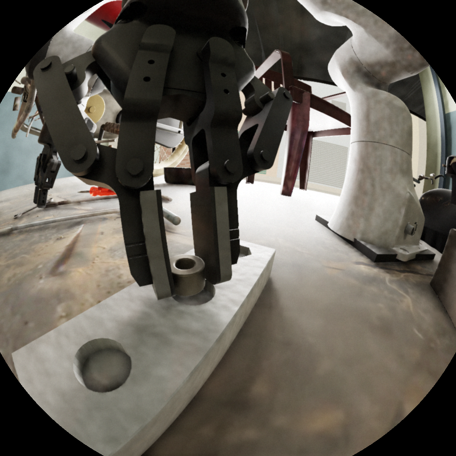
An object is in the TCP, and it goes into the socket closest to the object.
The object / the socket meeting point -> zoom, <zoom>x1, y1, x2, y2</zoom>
<zoom>130, 230, 250, 350</zoom>
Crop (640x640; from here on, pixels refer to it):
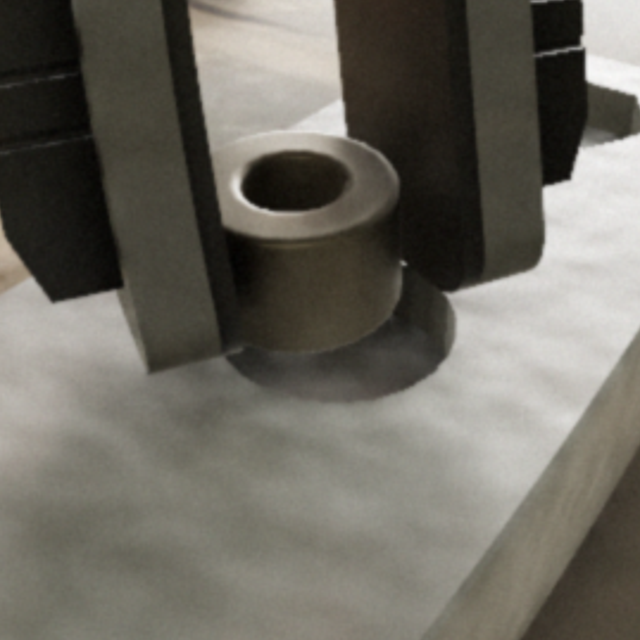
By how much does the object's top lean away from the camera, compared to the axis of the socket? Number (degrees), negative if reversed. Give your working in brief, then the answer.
Bottom at (299, 288)
10 mm back along its center line: (292, 187)
If it were straight, that would be at (296, 186)
The difference has a component of 1.5 px towards the camera
At about 6.68 px/mm, that's 1.5 / 6.68 = 0.2 mm
Its top leans asin(0.2 / 10) = 1° that way, so its bottom points away from the camera
Final answer: -1
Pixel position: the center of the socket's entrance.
(334, 319)
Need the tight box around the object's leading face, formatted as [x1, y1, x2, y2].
[197, 229, 401, 357]
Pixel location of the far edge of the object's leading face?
(299, 229)
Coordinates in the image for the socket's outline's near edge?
(340, 403)
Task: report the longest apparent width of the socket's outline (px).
244 px
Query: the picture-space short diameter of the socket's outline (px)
153 px
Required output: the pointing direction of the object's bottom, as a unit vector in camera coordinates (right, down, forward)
[-0.07, 0.93, 0.35]
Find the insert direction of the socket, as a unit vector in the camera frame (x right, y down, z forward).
[-0.09, 0.94, 0.32]
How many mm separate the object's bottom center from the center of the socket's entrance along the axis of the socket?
2.9 mm
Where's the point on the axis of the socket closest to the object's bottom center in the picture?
(334, 292)
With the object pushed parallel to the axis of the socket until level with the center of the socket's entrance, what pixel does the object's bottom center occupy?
(300, 315)
